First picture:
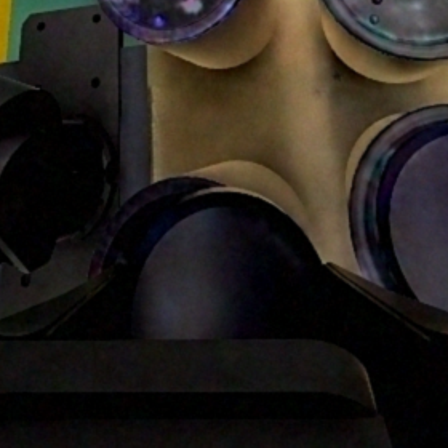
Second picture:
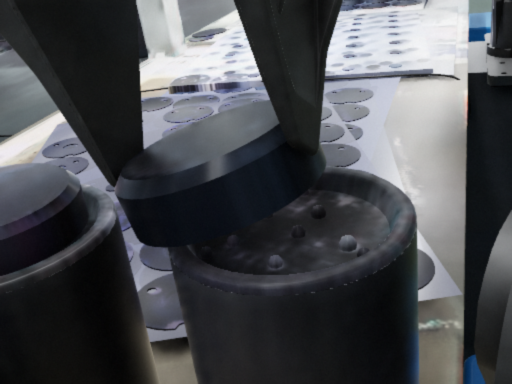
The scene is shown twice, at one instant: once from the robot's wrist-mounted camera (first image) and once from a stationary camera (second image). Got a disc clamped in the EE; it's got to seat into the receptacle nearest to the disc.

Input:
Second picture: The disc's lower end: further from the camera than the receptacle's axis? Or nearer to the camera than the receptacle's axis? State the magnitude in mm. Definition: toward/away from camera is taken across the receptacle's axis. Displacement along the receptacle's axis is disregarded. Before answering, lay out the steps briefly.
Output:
The second picture: leading end at (229, 192), receptacle at (288, 214)
The first picture: leading end at (225, 296), receptacle at (185, 303)
Let g be the gap along the axis, d the offset away from the second picture's camera, and s the offset to the right in the second picture
s ≈ -16.0 mm
In the second picture it looks 8.2 mm out along the axis: 0.89 g + 0.46 d + 0.02 s = 8.2
In the first picture it looks 7.1 mm across the axis (right is positive): 0.94 d - 0.33 s = 7.1
Solving: g = 8.6 mm, d = 1.9 mm
Answer: Further, 1.9 mm
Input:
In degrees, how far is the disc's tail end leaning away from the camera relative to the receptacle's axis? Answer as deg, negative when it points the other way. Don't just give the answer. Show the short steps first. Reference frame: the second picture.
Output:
Leading end at (229, 192)
10 mm back along its center line: (216, 161)
If it were straight, that would be at (224, 160)
The difference has a component of 1.2 px further from the camera
At about 1.32 px/mm, that's 1.2 / 1.32 = 0.9 mm
Its tail end leans asin(0.9 / 10) = 5° that way, so its leading end points nearer to the camera
Answer: 5
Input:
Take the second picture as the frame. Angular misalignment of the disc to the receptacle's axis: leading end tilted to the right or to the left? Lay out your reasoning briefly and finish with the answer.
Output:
Leading end at (229, 192)
10 mm back along its center line: (216, 161)
If it were straight, that would be at (224, 160)
The difference has a component of 8.1 px to the left
At about 3.54 px/mm, that's 8.1 / 3.54 = 2.3 mm
Its tail end leans asin(2.3 / 10) = 13° that way, so its leading end points to the right
Answer: Right
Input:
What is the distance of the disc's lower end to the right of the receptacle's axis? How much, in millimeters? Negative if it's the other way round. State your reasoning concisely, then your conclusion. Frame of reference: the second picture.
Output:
Leading end at (229, 192), receptacle at (288, 214)
Gap along the axis ≈ 8.7 mm
Pushed straight in, it lands at (234, 218)
Its miss has a component of 54.5 px to the left
Scale that way ≈ 3.41 px/mm
Offset = 54.5 / 3.41 = 16.0 mm
Answer: -16.0
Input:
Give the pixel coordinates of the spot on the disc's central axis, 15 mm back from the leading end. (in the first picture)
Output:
(227, 313)
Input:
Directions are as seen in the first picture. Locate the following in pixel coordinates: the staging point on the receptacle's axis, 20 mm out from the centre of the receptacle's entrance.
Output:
(164, 327)
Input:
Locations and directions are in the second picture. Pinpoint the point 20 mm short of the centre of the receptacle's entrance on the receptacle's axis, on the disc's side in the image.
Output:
(281, 150)
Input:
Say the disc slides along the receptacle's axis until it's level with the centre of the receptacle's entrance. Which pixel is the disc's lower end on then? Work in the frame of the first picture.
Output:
(231, 287)
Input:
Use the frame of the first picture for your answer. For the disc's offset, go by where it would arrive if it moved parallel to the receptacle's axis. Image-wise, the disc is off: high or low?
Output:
High
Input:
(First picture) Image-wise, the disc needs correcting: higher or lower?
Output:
Lower
